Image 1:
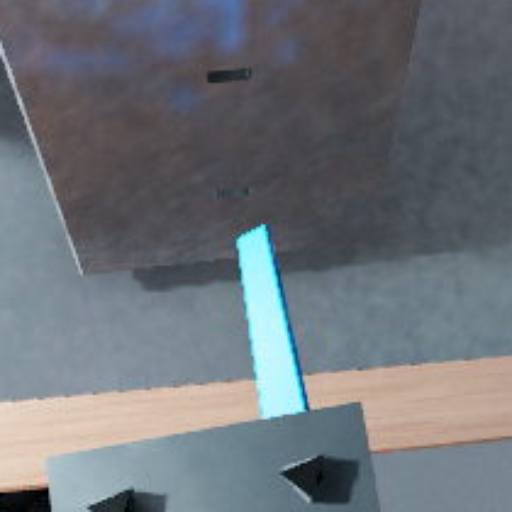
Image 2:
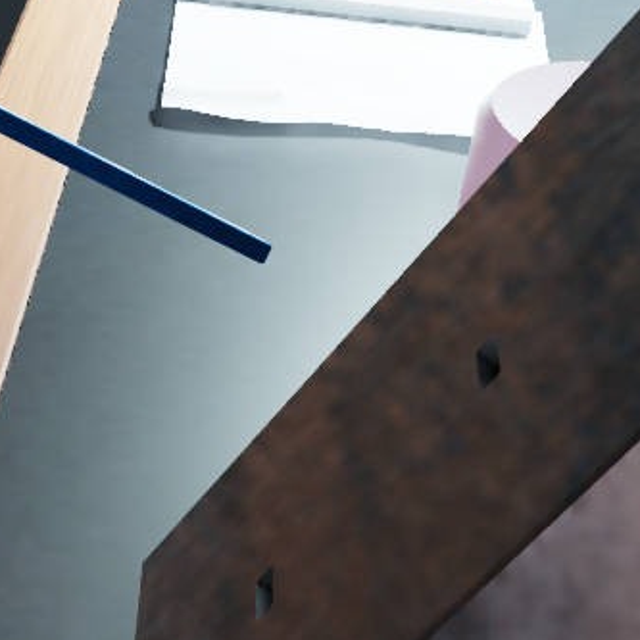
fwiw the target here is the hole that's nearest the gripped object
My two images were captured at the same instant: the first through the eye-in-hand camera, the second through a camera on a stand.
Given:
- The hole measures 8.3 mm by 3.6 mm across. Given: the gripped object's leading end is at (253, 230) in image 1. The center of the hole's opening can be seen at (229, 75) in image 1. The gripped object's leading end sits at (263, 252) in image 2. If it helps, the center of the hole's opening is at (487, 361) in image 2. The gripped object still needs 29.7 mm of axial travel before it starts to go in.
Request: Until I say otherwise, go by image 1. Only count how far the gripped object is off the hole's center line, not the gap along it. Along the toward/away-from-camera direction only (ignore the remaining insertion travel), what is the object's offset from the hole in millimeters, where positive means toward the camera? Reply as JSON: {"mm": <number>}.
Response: {"mm": -3.7}
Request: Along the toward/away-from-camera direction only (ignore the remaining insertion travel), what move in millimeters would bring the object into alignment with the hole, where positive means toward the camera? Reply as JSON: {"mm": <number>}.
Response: {"mm": 3.7}
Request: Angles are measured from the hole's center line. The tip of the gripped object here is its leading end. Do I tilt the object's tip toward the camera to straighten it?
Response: No.
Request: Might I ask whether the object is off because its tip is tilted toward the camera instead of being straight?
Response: Yes
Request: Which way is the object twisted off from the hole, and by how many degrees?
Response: Counterclockwise, 26.3°
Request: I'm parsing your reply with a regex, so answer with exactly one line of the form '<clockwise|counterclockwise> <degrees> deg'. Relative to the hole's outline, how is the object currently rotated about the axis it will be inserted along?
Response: counterclockwise 26.3 deg
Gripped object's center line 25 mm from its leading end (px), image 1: (276, 363)
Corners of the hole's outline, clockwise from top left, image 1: (206, 72), (251, 67), (251, 79), (207, 83)
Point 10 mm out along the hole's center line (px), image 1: (236, 123)
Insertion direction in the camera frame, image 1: [-0.17, -0.94, 0.28]
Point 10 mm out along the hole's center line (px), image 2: (421, 318)
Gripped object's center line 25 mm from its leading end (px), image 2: (61, 150)
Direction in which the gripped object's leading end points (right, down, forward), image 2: [0.86, 0.39, 0.32]
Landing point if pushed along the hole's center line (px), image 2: (467, 383)
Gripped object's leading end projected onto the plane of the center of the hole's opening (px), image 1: (230, 87)
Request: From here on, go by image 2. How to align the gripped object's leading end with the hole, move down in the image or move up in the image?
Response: Up
